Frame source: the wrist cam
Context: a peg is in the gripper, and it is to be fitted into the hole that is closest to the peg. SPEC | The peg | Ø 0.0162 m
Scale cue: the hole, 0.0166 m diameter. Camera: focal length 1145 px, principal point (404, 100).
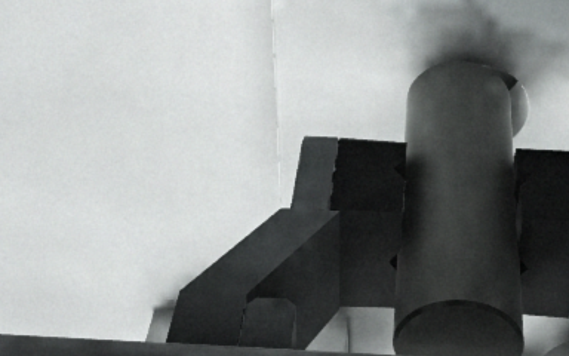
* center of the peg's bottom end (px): (458, 100)
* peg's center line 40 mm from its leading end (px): (458, 293)
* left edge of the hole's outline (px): (422, 109)
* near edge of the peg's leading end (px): (457, 59)
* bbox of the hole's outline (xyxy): [423, 65, 528, 150]
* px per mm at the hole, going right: 6.3
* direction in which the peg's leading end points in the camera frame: [0.04, -0.62, 0.78]
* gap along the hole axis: 2 mm
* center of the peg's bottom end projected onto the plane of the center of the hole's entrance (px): (458, 92)
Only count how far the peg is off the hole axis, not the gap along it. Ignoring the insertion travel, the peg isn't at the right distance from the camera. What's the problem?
It's too close to the camera.
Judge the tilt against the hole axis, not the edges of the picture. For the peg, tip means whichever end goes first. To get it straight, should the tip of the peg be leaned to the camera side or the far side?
Lean it 2° to the far side.
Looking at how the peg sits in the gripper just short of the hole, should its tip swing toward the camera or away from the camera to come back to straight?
Its tip should swing 2° away from the camera.
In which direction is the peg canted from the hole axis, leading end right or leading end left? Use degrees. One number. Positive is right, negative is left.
0
